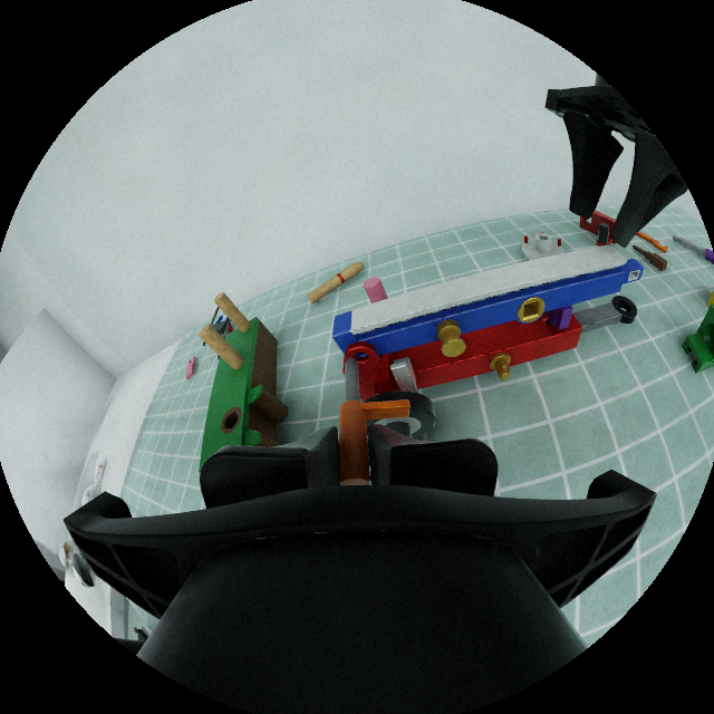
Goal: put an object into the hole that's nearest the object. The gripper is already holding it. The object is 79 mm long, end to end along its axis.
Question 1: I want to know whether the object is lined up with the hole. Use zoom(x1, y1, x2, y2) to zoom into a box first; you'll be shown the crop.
zoom(300, 310, 420, 430)
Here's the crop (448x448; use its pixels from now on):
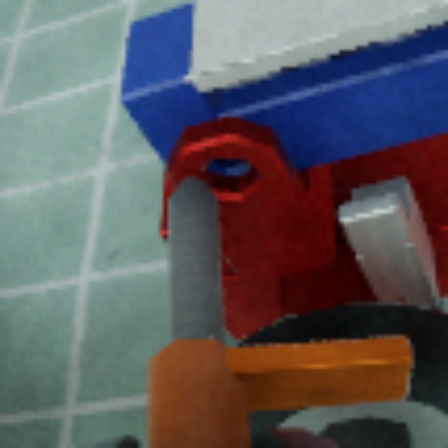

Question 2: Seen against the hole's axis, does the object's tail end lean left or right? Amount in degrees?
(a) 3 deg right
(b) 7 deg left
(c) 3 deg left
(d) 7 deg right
a

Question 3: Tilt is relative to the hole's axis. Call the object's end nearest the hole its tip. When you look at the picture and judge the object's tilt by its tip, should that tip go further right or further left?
The tip should go further right.

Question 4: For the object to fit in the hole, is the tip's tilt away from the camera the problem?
Yes

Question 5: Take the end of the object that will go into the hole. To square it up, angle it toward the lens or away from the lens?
Toward the lens

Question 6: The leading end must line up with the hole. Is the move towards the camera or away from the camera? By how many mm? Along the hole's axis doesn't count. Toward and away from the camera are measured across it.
0 mm
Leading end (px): (193, 186)
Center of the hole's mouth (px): (228, 179)
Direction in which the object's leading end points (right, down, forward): [-0.03, -0.66, 0.75]
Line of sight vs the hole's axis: 49 deg
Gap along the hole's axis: 2 mm
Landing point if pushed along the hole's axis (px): (193, 179)
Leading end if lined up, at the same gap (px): (228, 187)
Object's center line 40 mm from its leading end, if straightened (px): (180, 403)
